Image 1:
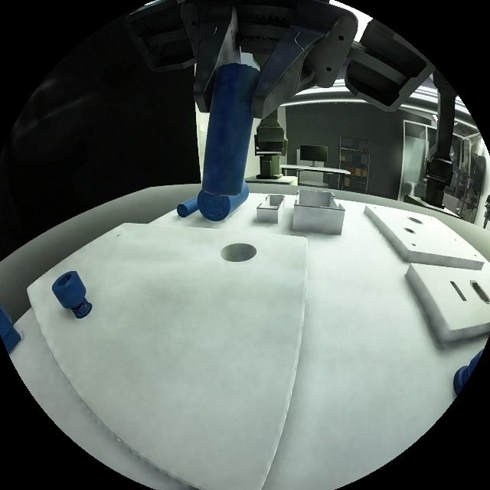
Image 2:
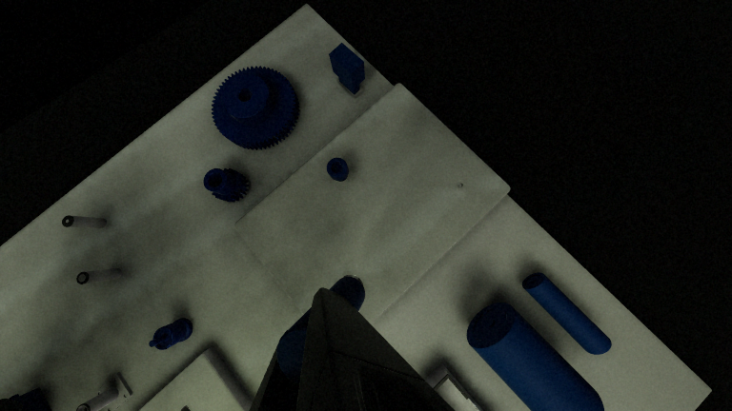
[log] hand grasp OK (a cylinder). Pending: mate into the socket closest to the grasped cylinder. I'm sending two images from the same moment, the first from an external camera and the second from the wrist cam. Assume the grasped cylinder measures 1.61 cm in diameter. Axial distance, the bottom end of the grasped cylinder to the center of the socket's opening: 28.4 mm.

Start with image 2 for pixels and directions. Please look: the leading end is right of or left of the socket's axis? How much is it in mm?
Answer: 2.6 mm right

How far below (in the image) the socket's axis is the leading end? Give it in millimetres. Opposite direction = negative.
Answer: -4.1

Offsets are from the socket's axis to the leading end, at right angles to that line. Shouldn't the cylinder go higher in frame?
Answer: No

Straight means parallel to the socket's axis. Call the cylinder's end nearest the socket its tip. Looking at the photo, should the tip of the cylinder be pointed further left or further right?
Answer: It should be pointed further left.

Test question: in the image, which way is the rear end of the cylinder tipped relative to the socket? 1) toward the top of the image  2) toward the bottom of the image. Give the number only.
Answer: 2

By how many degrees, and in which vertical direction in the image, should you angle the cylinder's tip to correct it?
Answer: 8° down
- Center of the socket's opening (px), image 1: [238, 251]
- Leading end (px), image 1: [221, 190]
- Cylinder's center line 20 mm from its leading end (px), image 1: [227, 140]
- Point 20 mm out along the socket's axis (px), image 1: [235, 209]
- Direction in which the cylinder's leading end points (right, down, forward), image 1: [-0.15, 0.84, 0.53]
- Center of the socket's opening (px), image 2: [350, 288]
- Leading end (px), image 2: [349, 292]
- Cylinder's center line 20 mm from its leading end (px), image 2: [336, 310]
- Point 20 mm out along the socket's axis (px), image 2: [346, 297]
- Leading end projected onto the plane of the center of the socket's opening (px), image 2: [354, 281]
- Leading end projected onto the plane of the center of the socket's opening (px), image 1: [227, 251]
